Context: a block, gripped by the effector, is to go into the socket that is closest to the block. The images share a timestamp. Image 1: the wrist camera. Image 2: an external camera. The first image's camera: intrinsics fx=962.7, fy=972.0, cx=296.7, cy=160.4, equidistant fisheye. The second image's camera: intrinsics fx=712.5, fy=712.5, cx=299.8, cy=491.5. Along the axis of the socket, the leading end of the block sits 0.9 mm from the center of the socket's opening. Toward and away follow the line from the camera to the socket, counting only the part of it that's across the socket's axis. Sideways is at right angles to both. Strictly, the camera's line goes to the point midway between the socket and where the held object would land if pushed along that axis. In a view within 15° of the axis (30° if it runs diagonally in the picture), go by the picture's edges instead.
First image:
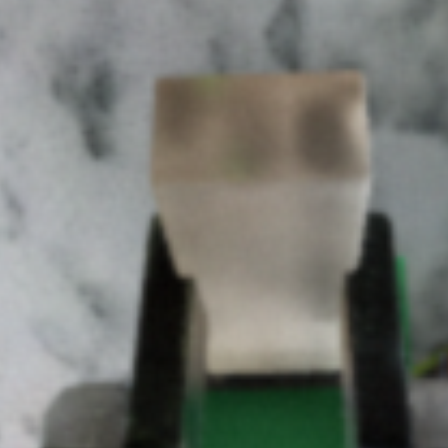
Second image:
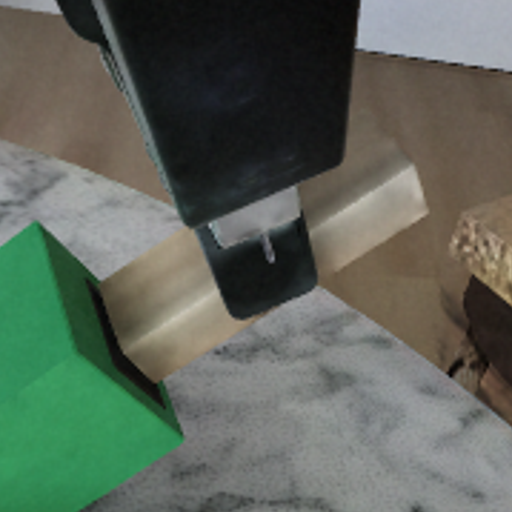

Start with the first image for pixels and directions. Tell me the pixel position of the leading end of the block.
[274, 335]
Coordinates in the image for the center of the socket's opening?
[286, 334]
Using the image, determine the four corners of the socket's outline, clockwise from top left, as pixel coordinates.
[213, 291], [358, 288], [362, 378], [212, 381]
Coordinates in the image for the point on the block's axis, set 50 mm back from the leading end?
[265, 219]
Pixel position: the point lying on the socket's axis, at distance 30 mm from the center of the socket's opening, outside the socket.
[284, 282]
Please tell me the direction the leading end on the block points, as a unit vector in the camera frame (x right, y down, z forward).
[0.00, 0.48, 0.88]
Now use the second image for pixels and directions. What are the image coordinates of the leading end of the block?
[125, 334]
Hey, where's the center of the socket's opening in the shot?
[125, 343]
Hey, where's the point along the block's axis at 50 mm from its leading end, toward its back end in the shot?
[302, 220]
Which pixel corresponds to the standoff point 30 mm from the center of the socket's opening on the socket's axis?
[227, 272]
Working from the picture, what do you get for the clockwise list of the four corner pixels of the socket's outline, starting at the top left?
[90, 285], [133, 326], [160, 400], [116, 362]
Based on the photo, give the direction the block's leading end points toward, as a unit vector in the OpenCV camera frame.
[-0.86, 0.50, 0.14]
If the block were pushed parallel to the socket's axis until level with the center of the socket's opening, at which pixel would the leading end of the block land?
[122, 336]
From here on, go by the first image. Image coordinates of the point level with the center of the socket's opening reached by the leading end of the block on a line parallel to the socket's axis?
[274, 336]
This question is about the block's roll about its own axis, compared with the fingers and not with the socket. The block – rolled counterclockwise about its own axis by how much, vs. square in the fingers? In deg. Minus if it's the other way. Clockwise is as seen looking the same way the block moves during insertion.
1.4
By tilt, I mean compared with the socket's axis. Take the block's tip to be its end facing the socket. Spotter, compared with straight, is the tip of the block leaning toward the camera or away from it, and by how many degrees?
Toward the camera, 2.7°
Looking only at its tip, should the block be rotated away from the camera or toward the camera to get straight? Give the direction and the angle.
Away from the camera, 2.7°
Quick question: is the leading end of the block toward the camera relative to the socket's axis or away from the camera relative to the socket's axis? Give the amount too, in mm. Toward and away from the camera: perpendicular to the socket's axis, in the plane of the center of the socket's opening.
0 mm
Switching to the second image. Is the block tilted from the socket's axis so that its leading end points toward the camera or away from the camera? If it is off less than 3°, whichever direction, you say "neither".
neither
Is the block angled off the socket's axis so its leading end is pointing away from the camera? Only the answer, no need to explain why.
no
